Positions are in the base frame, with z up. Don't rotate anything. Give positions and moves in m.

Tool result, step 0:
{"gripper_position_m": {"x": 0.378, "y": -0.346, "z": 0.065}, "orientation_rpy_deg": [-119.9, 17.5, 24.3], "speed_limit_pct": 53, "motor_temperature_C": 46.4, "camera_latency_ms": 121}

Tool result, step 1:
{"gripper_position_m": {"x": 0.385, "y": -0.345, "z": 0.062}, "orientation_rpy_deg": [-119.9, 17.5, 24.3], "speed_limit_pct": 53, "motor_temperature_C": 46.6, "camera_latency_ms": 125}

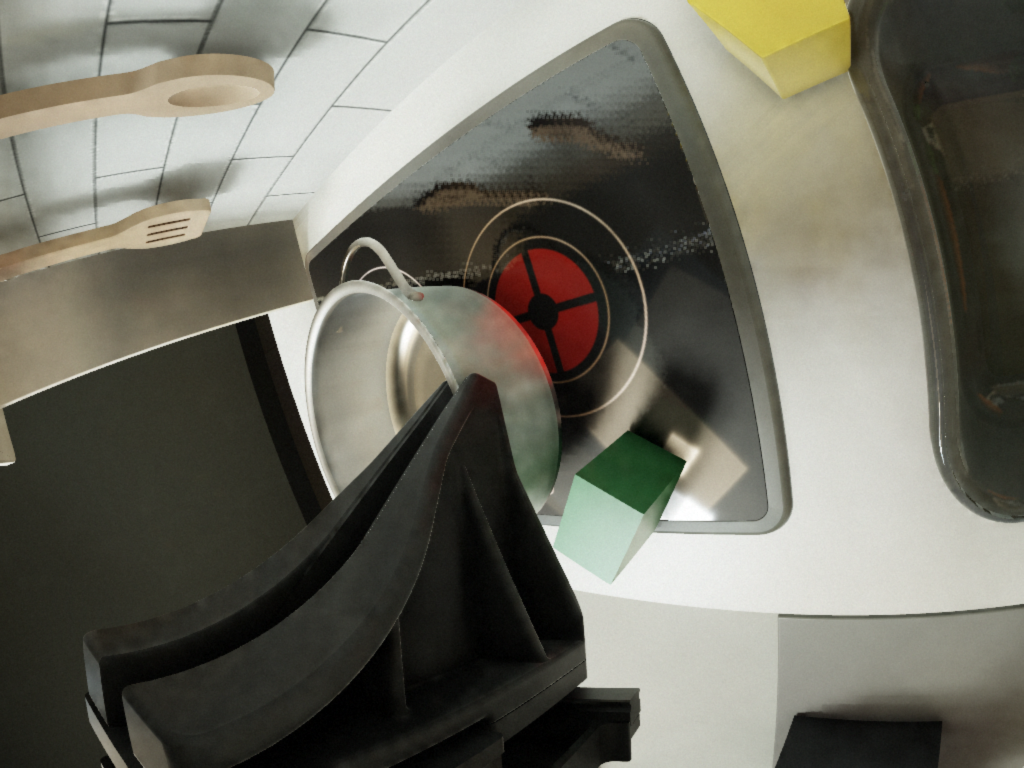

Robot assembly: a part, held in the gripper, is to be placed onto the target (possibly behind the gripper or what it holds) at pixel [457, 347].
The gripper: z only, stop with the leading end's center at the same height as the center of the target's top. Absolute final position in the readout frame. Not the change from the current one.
{"x": 0.385, "y": -0.345, "z": 0.045}

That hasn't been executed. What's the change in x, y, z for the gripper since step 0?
{"x": 0.007, "y": 0.001, "z": -0.003}

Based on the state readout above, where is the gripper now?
{"x": 0.385, "y": -0.345, "z": 0.062}
